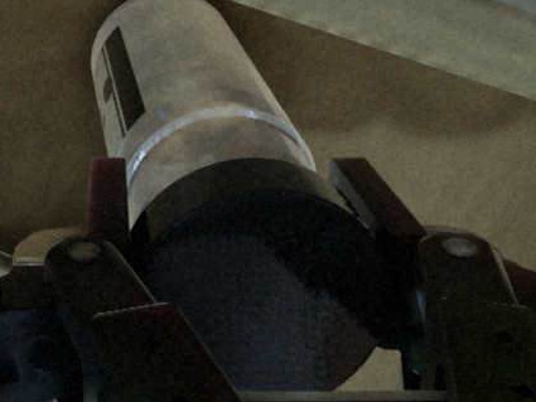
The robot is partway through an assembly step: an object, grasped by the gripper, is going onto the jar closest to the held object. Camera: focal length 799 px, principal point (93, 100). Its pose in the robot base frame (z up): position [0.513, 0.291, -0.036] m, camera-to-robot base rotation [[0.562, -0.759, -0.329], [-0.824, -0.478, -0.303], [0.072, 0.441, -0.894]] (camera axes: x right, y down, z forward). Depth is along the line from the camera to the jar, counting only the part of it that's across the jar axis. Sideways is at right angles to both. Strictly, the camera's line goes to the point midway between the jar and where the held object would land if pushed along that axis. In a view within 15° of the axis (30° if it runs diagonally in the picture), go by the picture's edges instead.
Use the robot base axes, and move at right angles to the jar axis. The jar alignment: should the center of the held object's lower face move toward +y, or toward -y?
-y
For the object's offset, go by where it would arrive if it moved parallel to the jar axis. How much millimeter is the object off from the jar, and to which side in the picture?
0.7 mm to the left
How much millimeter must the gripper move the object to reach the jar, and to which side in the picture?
0.7 mm to the right
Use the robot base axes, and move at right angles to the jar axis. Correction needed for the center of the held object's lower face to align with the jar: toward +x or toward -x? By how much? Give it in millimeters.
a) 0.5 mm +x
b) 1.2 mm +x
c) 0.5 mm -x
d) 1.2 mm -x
d
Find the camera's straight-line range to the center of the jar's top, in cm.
16.2 cm
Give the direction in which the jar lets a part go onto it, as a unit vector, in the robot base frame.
[0.00, 0.00, -1.00]
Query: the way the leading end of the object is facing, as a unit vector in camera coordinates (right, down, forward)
[-0.03, -0.35, 0.94]
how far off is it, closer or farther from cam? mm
closer, 3.2 mm
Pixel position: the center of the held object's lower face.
(243, 269)
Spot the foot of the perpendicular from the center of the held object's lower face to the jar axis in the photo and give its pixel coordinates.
(252, 281)
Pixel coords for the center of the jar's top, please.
(233, 232)
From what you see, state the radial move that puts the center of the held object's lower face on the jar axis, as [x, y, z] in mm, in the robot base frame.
[-1.2, -3.0, 0.0]
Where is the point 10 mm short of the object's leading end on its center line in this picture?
(256, 302)
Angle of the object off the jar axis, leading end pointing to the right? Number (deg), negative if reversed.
0.1
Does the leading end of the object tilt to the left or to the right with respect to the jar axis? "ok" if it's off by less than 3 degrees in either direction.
ok
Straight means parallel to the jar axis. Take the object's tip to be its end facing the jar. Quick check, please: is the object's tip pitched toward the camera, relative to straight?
No
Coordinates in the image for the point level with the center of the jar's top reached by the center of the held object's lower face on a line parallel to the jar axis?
(225, 221)
